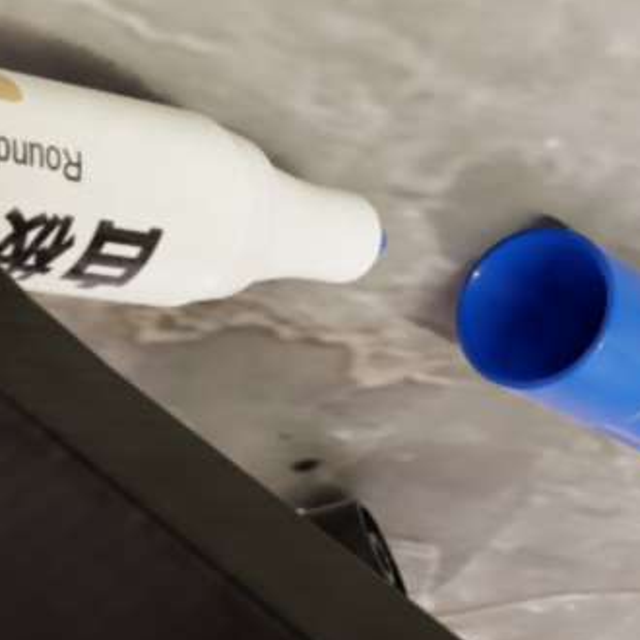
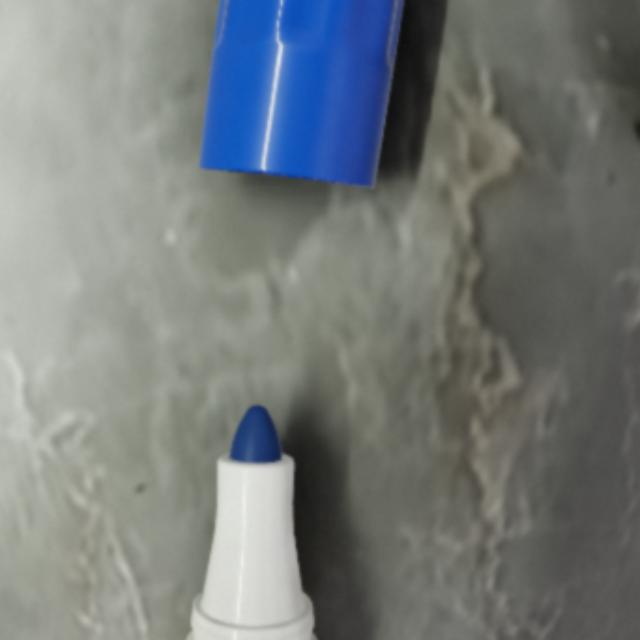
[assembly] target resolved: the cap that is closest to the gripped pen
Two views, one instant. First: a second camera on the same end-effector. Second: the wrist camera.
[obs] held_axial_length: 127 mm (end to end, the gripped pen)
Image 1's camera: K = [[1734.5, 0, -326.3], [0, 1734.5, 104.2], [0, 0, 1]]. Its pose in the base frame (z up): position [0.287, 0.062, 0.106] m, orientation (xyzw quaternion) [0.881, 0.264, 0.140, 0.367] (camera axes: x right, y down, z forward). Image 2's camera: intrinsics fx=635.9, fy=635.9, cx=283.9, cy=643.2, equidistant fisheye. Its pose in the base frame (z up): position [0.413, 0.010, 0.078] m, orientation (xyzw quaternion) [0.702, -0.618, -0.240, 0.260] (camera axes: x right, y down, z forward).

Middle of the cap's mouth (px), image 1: (531, 306)
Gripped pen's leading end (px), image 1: (382, 244)
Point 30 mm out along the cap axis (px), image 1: (288, 181)
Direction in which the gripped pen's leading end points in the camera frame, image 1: [0.83, 0.15, 0.53]
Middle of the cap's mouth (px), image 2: (286, 176)
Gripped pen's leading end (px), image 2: (257, 404)
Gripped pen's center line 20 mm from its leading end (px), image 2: (252, 608)
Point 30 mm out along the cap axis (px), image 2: (249, 489)
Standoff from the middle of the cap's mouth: 20.3 mm
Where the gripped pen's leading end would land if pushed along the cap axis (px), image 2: (285, 175)
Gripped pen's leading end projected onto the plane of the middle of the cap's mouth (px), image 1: (541, 325)

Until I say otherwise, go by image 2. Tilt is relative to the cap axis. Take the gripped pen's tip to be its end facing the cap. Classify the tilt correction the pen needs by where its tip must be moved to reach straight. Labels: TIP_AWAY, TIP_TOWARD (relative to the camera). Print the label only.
TIP_TOWARD

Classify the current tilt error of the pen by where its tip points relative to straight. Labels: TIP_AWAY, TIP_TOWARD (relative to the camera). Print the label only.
TIP_AWAY

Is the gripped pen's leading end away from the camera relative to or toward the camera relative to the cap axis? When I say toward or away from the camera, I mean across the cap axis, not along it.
Toward

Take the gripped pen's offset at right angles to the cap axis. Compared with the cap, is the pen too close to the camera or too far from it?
Too close

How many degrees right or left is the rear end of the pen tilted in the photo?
4° right.

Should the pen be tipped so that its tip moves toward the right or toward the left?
Its tip should move toward the right.

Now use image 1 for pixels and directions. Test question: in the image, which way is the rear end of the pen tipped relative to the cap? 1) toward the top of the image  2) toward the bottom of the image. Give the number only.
2

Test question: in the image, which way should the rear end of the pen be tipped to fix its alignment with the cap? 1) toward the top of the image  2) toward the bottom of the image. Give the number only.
1
